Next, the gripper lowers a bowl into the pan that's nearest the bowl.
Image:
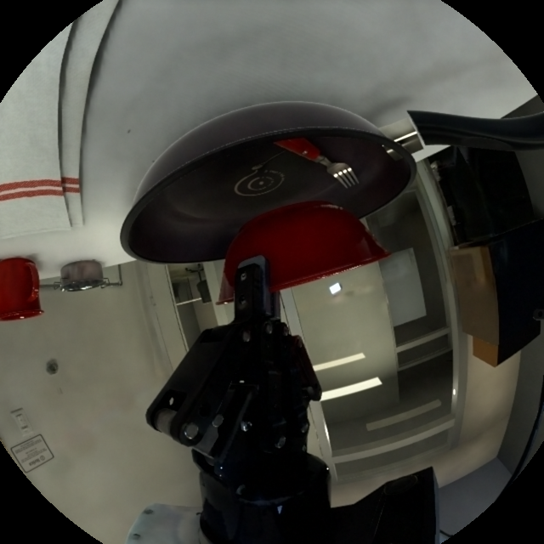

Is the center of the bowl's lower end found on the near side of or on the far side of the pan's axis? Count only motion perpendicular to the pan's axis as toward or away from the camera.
near side

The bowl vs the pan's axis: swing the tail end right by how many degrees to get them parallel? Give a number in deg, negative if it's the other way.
-0.9

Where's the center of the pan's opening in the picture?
(274, 226)

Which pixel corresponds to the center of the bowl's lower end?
(287, 222)

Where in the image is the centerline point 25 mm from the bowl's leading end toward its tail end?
(294, 247)

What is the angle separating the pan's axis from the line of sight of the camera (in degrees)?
75.4

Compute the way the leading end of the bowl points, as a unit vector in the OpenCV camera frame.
[-0.27, -0.96, 0.06]

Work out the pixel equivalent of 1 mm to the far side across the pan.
0.2

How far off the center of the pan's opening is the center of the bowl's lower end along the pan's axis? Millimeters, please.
8 mm

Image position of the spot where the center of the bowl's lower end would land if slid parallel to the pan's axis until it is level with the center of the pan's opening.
(284, 213)
